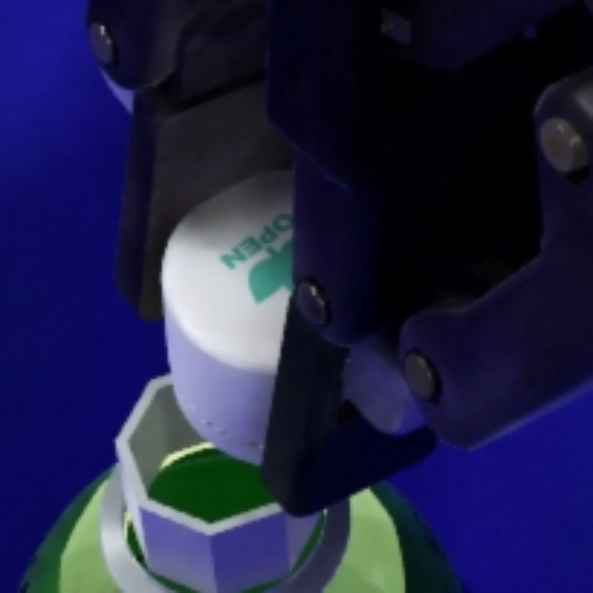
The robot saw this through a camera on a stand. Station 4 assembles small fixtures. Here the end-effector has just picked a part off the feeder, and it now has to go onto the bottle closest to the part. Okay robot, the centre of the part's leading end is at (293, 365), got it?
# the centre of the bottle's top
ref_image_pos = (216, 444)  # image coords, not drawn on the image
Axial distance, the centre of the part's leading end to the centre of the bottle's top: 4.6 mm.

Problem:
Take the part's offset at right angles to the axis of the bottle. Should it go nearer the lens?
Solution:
Yes
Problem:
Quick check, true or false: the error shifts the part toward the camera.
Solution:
False
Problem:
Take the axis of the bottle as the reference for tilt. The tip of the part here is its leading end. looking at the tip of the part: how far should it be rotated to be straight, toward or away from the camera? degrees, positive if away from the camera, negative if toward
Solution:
+3°
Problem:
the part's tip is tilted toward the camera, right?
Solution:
yes
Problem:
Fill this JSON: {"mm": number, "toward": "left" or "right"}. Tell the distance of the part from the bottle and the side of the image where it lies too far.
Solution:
{"mm": 10.2, "toward": "right"}
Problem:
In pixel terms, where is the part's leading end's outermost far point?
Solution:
(283, 267)
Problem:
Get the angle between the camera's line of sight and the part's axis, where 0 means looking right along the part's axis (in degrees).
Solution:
34°
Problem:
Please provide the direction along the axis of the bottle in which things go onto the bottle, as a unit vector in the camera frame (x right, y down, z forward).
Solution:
[0.01, 0.60, 0.80]
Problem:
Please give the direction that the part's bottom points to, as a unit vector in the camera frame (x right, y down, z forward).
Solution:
[0.01, 0.64, 0.77]
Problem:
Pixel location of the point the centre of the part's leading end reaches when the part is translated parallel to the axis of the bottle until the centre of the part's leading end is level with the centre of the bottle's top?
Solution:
(294, 384)
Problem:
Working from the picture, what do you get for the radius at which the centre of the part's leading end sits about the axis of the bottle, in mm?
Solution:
12.5 mm
